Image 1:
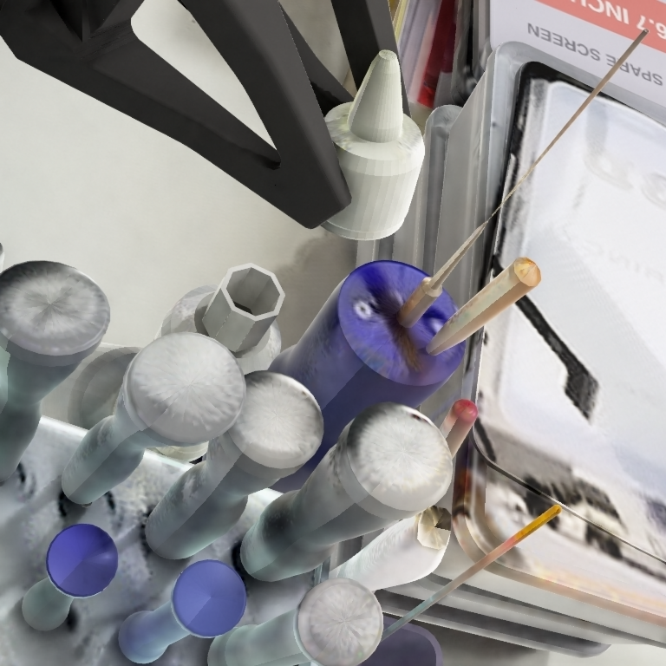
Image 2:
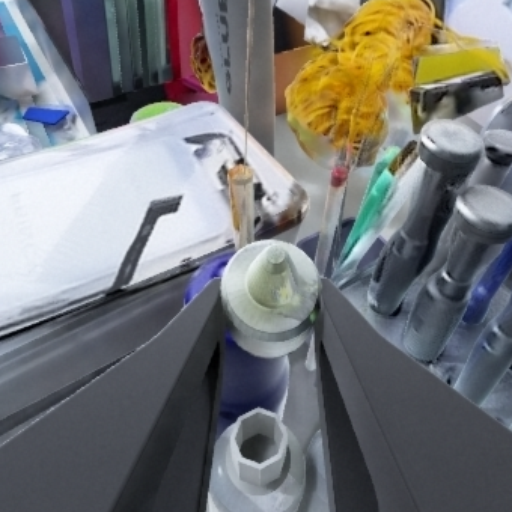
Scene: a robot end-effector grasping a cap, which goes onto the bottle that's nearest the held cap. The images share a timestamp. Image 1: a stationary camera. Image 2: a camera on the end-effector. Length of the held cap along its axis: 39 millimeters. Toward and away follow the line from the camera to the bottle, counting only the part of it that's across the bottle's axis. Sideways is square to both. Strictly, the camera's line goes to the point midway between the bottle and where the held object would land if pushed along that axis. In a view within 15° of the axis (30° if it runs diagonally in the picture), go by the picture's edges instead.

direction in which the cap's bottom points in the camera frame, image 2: [-0.06, 0.51, 0.86]
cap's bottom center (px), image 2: x=268, y=312
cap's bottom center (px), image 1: x=355, y=205

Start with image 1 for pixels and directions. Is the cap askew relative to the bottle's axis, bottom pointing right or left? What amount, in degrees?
16° right
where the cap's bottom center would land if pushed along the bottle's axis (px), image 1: x=274, y=322

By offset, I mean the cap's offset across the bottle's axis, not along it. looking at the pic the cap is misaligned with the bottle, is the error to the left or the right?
to the right

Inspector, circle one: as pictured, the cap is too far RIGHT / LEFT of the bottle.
Right
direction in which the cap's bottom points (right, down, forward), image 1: [-0.17, 0.65, 0.74]

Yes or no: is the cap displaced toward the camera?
Yes

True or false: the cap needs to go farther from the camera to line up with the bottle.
True
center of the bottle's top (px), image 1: x=253, y=291

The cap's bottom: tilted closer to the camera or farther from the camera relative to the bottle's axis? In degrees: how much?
4° closer
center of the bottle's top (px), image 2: x=258, y=437
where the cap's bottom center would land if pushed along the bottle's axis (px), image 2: x=265, y=403
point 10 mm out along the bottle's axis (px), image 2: x=258, y=424
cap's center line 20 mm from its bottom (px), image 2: x=269, y=286
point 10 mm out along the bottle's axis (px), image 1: x=265, y=271
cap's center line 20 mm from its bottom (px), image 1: x=372, y=134

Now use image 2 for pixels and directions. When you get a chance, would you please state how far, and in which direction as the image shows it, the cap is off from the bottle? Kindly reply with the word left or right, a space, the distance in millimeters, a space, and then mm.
right 2.1 mm
